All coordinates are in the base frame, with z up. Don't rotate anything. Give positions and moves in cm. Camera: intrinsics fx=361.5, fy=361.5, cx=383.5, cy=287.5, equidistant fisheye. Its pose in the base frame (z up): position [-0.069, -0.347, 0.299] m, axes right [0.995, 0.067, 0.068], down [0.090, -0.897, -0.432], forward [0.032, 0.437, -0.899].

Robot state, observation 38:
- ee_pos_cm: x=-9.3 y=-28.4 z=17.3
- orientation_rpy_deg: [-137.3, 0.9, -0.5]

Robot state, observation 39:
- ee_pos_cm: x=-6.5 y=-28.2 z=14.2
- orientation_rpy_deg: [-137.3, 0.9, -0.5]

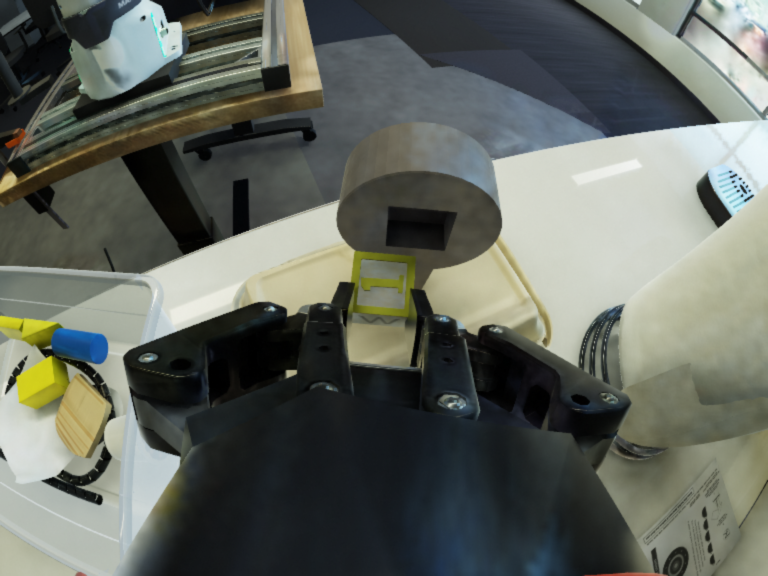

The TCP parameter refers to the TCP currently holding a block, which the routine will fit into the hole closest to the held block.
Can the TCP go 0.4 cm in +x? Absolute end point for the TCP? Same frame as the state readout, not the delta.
x=-6.1 y=-28.2 z=14.2
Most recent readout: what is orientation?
[-137.3, 0.9, -0.5]
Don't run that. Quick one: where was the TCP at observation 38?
x=-9.3 y=-28.4 z=17.3
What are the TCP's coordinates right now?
x=-6.5 y=-28.2 z=14.2
